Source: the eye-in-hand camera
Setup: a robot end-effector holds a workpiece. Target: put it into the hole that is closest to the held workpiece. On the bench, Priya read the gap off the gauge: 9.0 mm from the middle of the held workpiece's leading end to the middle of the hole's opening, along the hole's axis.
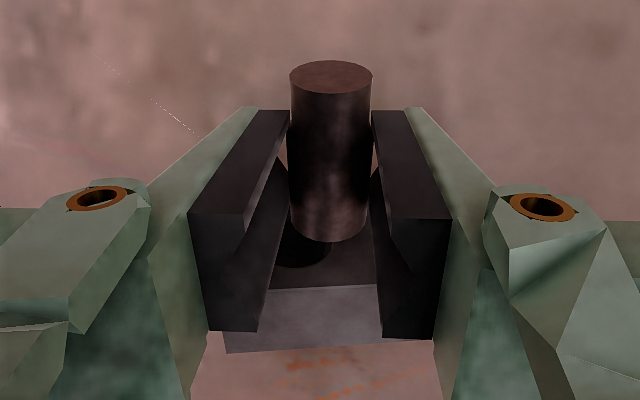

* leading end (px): (328, 215)
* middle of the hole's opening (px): (293, 234)
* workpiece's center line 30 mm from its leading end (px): (330, 111)
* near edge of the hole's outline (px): (289, 268)
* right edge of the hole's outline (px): (335, 237)
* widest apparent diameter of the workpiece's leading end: 76 px
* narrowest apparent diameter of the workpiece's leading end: 51 px
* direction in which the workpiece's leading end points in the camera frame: [0.00, 0.77, 0.64]
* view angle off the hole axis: 42°
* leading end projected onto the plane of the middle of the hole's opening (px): (325, 237)
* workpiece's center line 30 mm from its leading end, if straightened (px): (340, 115)
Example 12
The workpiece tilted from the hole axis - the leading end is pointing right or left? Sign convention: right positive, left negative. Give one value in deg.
4
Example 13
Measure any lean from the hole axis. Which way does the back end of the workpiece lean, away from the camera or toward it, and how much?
Away from the camera, 3 degrees.
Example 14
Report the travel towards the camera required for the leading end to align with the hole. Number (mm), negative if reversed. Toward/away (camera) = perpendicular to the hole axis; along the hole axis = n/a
-0.4
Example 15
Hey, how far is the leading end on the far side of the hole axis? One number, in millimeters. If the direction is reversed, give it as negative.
-0.4
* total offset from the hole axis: 9.0 mm
